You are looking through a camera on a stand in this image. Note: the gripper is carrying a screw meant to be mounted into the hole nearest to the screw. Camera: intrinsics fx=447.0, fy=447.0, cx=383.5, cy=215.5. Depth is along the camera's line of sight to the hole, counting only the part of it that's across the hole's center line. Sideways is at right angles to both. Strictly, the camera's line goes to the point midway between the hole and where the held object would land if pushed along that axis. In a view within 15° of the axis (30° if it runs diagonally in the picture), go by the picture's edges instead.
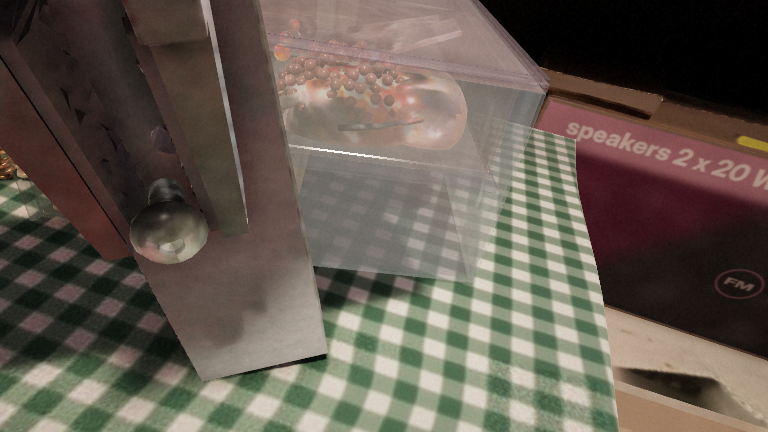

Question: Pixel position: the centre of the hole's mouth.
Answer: (168, 139)
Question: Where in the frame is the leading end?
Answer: (166, 191)
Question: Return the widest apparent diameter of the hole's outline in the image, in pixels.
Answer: 36
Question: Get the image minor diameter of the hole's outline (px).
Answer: 28
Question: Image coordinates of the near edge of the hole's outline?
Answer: (172, 125)
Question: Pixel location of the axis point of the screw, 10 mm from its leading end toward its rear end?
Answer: (169, 224)
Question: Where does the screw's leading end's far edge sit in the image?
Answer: (162, 205)
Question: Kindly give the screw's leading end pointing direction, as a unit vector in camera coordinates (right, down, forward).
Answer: [-0.40, -0.59, 0.70]
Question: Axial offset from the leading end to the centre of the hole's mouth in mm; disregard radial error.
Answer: 14.8 mm
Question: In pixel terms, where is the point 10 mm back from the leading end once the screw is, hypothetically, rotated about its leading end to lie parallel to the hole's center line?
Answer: (158, 224)
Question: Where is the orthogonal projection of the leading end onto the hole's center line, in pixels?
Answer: (157, 177)
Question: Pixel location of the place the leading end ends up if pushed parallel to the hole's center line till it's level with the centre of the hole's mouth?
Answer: (175, 152)
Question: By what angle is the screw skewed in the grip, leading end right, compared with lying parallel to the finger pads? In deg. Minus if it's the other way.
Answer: -7
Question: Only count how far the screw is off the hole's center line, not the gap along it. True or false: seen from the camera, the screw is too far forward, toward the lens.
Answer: False
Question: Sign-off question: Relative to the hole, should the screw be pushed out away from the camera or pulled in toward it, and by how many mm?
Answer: In toward the camera, 2.6 mm
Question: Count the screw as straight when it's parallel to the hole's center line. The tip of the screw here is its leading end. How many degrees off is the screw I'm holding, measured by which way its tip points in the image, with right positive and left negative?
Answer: -10°
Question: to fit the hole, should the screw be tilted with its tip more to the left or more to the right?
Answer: right
